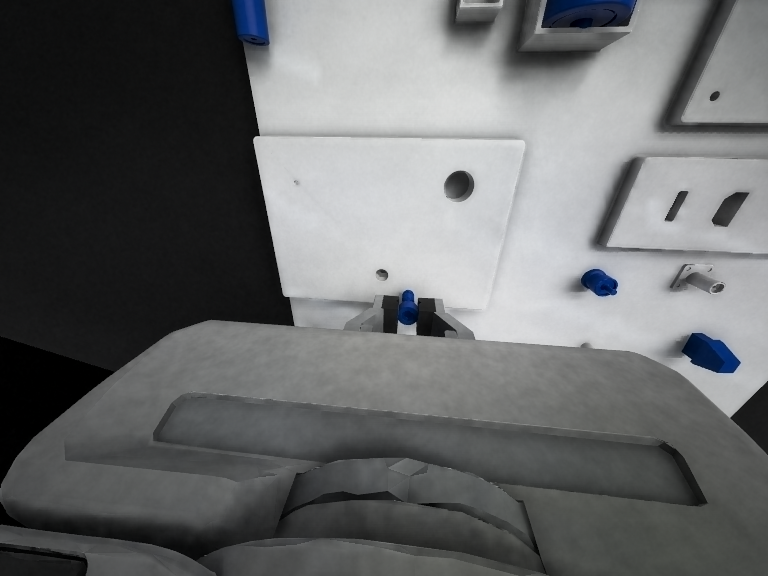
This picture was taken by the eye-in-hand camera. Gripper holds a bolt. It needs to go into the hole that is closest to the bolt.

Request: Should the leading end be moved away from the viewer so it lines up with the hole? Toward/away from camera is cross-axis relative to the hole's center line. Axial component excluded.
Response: no
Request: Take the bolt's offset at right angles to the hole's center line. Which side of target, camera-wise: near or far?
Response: Far.
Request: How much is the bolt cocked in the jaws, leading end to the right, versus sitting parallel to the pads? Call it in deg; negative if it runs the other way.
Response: 0
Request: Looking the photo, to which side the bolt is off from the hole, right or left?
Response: Right
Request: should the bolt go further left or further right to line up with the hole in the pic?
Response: further left
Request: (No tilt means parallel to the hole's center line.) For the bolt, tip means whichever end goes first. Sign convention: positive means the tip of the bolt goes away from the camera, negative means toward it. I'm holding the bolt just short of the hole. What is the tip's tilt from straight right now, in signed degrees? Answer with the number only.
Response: 3
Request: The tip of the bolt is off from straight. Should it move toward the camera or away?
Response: toward
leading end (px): (408, 295)
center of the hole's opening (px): (381, 275)
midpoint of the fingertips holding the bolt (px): (408, 305)
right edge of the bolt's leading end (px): (414, 295)
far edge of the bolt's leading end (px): (407, 300)
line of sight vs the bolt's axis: 26°
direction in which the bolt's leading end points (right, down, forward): [0.10, -0.41, 0.91]
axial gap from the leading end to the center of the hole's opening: 6.0 mm
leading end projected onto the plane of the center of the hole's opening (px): (408, 291)
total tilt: 3°
